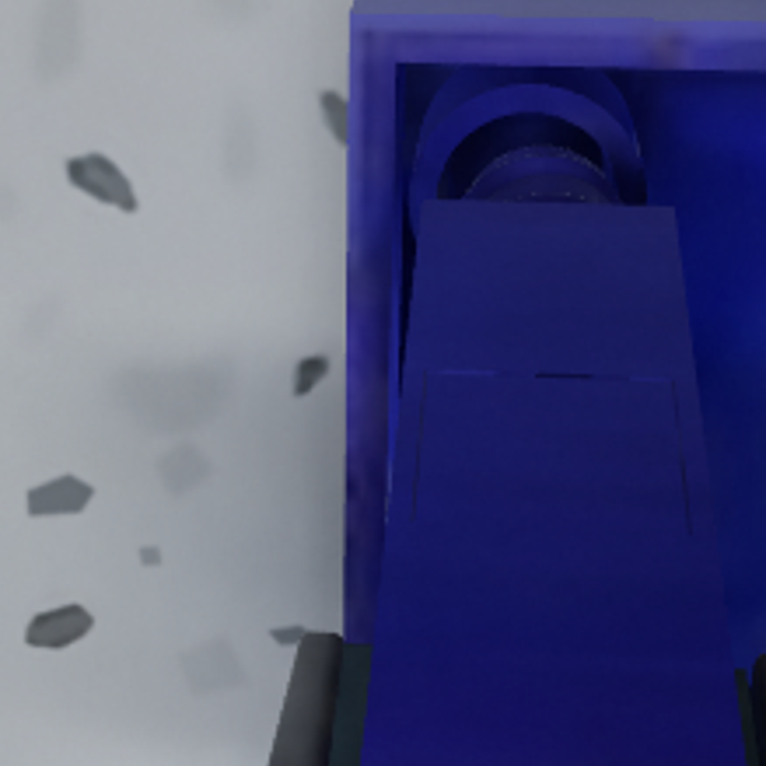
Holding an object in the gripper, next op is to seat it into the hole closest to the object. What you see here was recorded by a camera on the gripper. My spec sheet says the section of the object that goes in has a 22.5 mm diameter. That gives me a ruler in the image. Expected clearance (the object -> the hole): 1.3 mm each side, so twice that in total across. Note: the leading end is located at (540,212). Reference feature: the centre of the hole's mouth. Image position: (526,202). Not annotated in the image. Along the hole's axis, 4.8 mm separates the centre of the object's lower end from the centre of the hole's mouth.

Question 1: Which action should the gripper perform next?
Tilt the object's rear end 11 degrees nearer to the camera, pivoting on its leading end. Move the object 1.8 mm to the left. Then slide it straight in.
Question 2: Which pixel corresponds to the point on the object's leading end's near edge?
(538,142)
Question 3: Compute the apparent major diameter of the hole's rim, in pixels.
184 px
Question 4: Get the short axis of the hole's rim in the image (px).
175 px
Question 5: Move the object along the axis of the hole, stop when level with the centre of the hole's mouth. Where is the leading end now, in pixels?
(539,202)
